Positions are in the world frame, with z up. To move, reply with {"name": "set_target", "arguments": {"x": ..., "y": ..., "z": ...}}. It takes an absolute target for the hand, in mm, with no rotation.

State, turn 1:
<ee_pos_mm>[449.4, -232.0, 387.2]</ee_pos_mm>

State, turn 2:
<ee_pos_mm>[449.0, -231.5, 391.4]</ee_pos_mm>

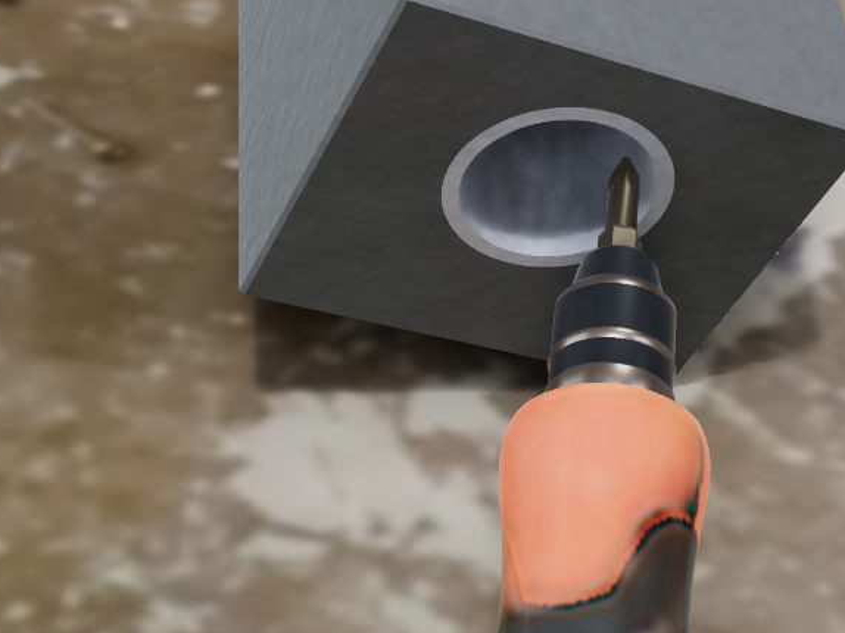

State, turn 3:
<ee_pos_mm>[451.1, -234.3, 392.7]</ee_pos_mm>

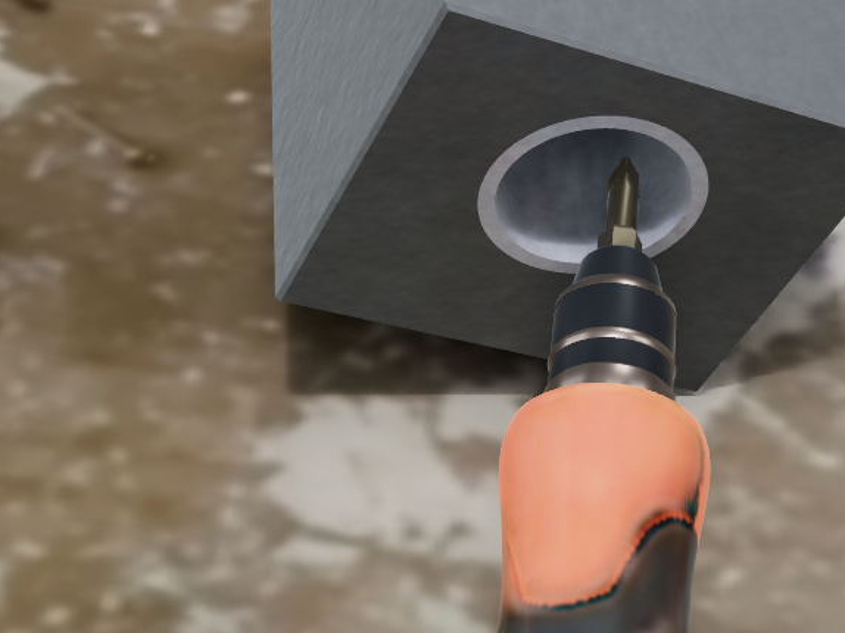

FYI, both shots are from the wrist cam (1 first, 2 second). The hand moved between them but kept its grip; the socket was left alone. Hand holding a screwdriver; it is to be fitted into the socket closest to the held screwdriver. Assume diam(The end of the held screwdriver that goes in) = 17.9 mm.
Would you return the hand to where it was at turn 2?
{"name": "set_target", "arguments": {"x": 449.0, "y": -231.5, "z": 391.4}}
